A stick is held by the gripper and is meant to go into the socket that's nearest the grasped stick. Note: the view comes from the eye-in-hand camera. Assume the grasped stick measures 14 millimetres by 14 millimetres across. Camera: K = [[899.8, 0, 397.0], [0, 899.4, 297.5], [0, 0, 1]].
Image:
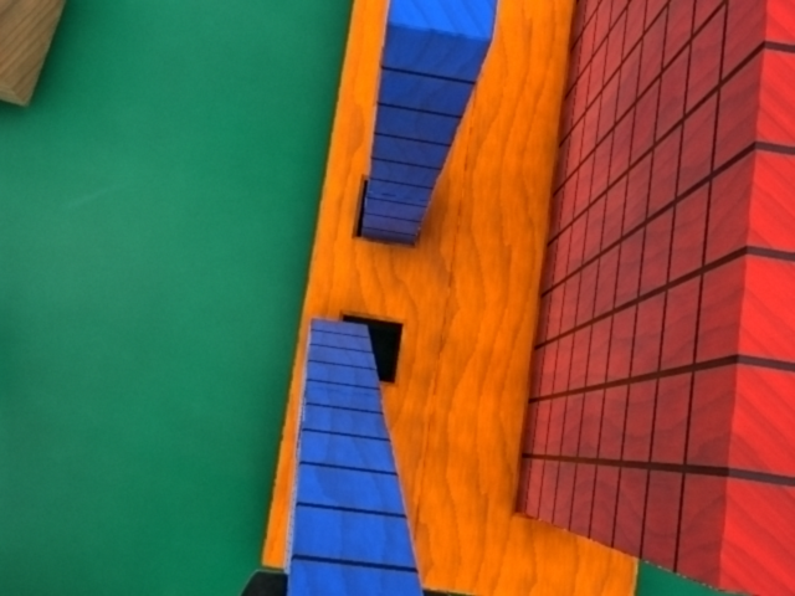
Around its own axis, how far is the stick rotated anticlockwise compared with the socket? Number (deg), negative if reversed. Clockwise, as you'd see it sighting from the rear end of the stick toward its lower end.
1
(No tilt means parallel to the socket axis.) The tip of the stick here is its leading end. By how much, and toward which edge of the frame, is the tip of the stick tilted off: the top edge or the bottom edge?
20° toward the top edge
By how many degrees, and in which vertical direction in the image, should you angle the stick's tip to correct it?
20° down
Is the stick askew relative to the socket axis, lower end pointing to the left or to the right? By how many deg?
Left, 1°
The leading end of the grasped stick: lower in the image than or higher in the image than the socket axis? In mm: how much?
Lower, 0.5 mm
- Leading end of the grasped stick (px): (335, 348)
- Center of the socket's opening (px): (369, 348)
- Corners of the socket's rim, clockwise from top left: (342, 311), (405, 321), (396, 385), (332, 375)
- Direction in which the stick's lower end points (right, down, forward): [-0.08, -0.18, 0.98]
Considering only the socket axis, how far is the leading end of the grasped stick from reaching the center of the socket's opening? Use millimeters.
Can't tell exactly from nearly end-on: about 0 to 23 mm. A side view would settle it.
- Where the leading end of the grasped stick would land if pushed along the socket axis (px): (335, 350)
